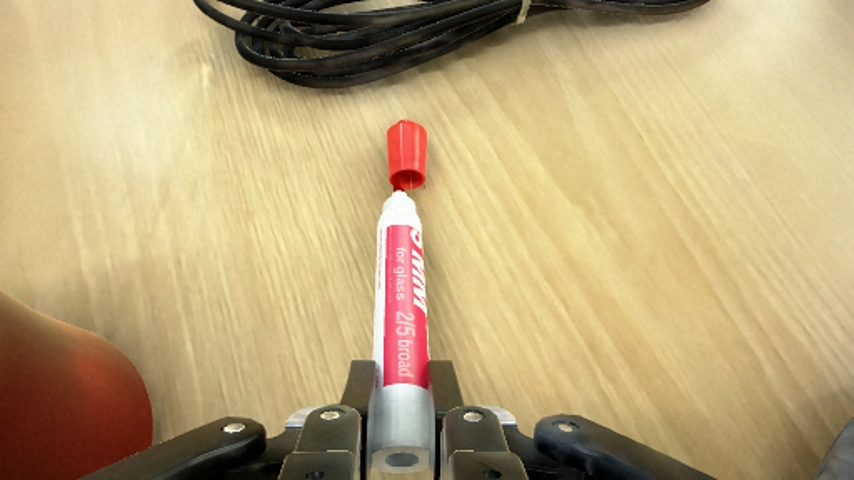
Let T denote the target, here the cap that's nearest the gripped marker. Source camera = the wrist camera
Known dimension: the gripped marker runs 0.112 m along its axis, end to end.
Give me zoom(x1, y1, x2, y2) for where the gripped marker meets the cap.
zoom(310, 110, 480, 280)
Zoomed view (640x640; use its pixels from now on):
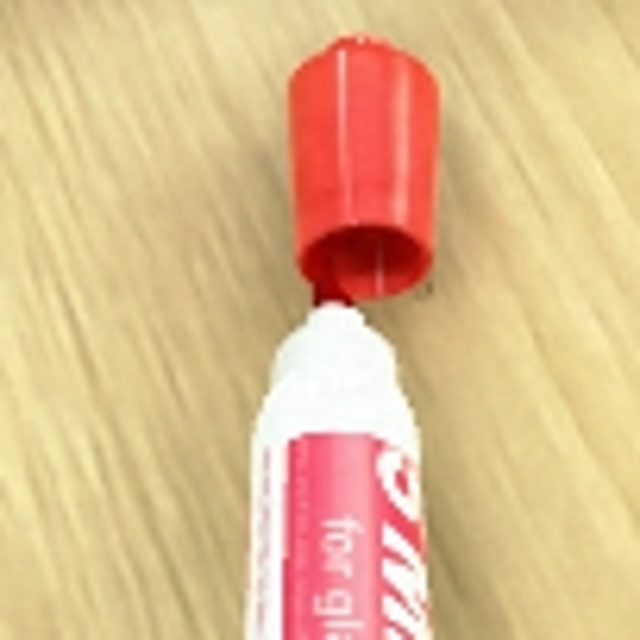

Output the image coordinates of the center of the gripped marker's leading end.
[327, 284]

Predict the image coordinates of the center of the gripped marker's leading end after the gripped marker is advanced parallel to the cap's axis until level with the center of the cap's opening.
[327, 254]

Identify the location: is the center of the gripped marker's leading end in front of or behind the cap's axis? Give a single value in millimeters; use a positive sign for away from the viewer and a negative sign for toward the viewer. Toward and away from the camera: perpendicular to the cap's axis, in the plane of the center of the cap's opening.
-1.6

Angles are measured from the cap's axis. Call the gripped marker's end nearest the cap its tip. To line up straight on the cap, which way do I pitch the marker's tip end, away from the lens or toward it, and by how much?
Toward the lens, 15.6°

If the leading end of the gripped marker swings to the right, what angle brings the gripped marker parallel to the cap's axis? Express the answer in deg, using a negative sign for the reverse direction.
0.3

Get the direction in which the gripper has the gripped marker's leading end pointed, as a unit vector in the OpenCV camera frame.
[-0.04, -0.71, 0.70]

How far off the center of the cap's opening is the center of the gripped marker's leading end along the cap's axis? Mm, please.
4.0 mm

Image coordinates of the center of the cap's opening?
[364, 262]

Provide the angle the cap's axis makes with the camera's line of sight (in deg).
54.7°
